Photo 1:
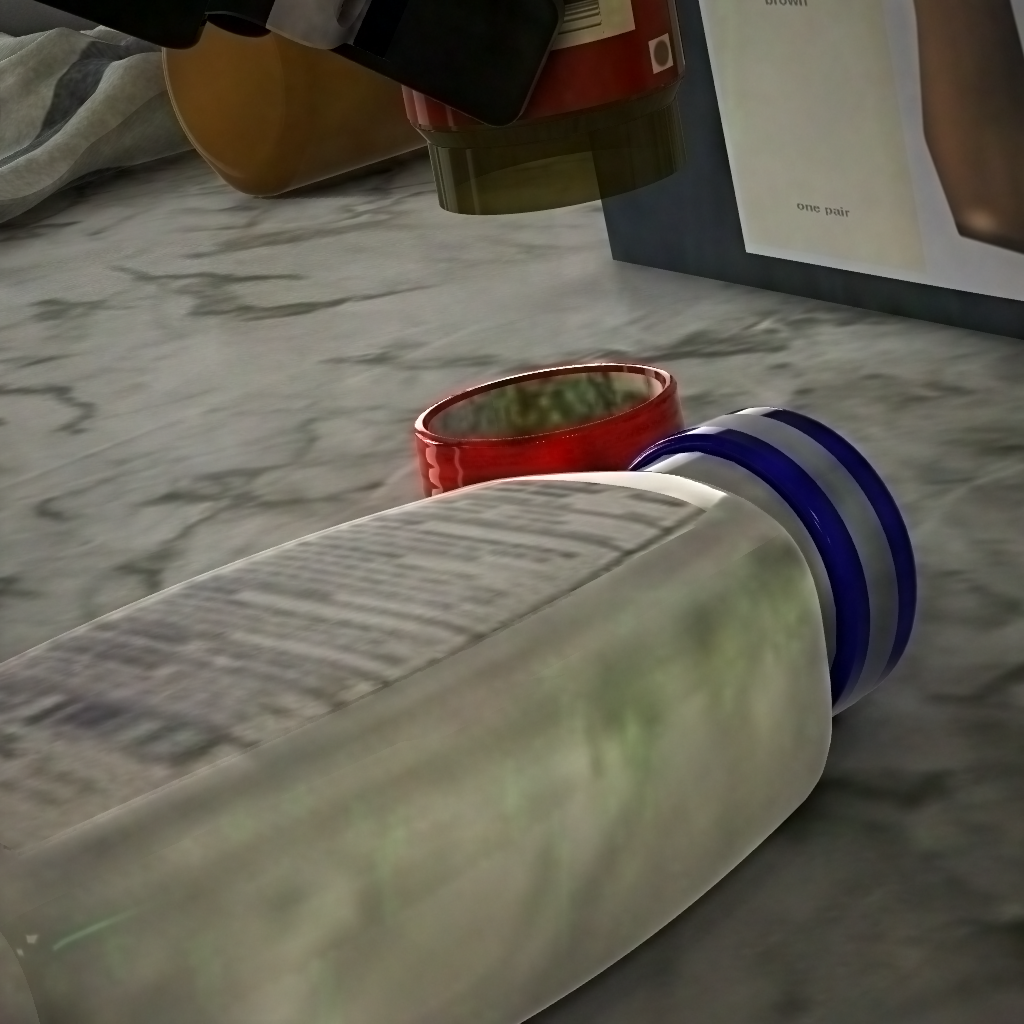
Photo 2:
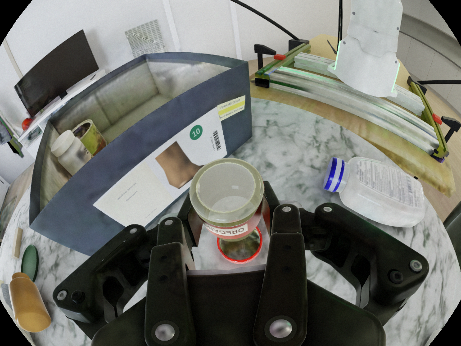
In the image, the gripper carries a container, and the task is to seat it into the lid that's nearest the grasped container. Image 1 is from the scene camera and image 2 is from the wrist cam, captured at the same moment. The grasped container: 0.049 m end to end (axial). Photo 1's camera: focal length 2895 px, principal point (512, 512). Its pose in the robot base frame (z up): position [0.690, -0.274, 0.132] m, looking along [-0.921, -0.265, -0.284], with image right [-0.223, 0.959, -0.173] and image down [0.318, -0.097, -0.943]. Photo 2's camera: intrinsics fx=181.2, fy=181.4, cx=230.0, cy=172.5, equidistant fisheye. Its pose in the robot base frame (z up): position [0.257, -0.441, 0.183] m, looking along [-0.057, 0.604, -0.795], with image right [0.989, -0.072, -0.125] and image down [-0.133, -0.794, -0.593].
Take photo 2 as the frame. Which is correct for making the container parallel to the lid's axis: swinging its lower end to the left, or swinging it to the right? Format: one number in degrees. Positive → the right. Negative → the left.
1

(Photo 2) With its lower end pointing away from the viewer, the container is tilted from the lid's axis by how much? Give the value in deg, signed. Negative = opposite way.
0

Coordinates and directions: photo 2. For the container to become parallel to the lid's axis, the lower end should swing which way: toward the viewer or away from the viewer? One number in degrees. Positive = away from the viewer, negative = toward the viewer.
0

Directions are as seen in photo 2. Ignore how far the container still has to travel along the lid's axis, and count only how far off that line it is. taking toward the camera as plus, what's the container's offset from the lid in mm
-9 mm

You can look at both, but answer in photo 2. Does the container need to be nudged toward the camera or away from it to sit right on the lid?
Toward it
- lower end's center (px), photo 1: (562, 181)
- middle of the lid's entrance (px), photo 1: (544, 401)
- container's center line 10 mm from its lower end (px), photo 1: (551, 119)
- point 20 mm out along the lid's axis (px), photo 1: (522, 283)
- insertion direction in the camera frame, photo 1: [0.17, 0.94, 0.28]
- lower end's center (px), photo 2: (232, 217)
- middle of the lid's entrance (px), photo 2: (239, 239)
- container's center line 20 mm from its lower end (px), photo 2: (230, 206)
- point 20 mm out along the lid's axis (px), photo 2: (237, 233)
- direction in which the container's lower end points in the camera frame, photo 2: [0.10, 0.59, 0.80]
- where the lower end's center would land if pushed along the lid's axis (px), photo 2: (237, 231)
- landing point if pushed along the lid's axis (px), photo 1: (599, 392)

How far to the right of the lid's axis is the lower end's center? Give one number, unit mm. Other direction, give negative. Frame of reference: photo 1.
9

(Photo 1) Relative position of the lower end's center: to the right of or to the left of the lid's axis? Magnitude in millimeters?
9 mm right
